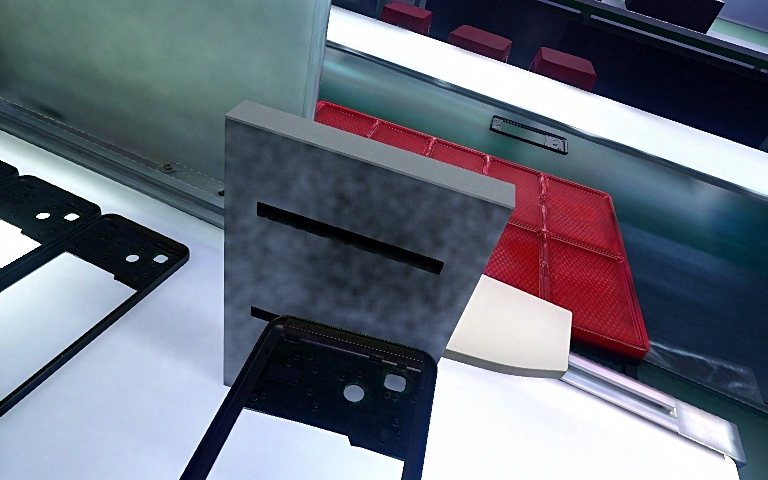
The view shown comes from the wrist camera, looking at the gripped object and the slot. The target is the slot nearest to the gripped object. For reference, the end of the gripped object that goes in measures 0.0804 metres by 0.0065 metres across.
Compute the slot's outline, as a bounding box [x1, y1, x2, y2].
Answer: [250, 305, 405, 366]

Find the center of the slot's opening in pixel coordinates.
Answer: (326, 336)

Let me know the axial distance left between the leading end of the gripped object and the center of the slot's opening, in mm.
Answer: 6.8

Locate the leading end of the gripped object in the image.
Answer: (355, 336)

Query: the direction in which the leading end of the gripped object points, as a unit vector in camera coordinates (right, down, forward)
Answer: [0.21, -0.58, 0.78]

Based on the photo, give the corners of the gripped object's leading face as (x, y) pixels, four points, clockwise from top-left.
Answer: (283, 312), (430, 350), (427, 359), (283, 321)

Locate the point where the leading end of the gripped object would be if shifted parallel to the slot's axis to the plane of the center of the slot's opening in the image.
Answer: (359, 325)

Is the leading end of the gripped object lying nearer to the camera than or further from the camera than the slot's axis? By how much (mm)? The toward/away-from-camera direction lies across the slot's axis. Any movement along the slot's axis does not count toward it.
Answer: 16.7 mm nearer

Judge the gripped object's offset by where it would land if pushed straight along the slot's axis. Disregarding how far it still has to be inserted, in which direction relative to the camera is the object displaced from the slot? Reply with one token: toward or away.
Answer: toward

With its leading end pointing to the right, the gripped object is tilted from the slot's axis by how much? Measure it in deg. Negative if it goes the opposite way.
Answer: -1

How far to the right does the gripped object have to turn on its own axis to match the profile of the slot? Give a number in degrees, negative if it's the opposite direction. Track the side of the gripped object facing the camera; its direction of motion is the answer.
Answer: +5

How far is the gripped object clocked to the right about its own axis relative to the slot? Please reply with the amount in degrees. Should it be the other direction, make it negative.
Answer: -5

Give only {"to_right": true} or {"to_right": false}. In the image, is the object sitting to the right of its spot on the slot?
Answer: {"to_right": true}

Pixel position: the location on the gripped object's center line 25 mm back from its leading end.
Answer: (340, 379)
